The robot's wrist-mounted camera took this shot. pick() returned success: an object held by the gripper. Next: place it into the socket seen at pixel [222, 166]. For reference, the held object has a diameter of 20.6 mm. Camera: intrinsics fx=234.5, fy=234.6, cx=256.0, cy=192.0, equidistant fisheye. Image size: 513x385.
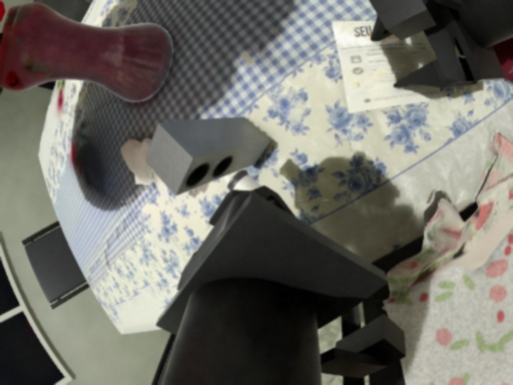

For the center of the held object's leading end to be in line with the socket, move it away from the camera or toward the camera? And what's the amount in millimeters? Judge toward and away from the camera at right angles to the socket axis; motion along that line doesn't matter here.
Unclear from this view: probably between 4.0 mm away and 15.0 mm away. I'd look again from closer, or from another side.

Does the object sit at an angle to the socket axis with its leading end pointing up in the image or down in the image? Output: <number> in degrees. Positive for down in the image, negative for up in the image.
0.1
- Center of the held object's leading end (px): [236, 179]
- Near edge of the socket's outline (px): [219, 163]
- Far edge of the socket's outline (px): [225, 169]
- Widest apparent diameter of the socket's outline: 25 px
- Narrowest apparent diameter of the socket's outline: 9 px
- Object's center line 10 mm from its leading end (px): [245, 187]
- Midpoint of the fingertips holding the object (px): [263, 202]
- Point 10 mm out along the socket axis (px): [230, 174]
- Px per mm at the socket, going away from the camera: 0.4
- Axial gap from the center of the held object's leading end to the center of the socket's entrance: 20.0 mm
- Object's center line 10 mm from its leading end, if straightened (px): [245, 187]
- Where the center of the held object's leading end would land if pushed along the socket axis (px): [219, 163]
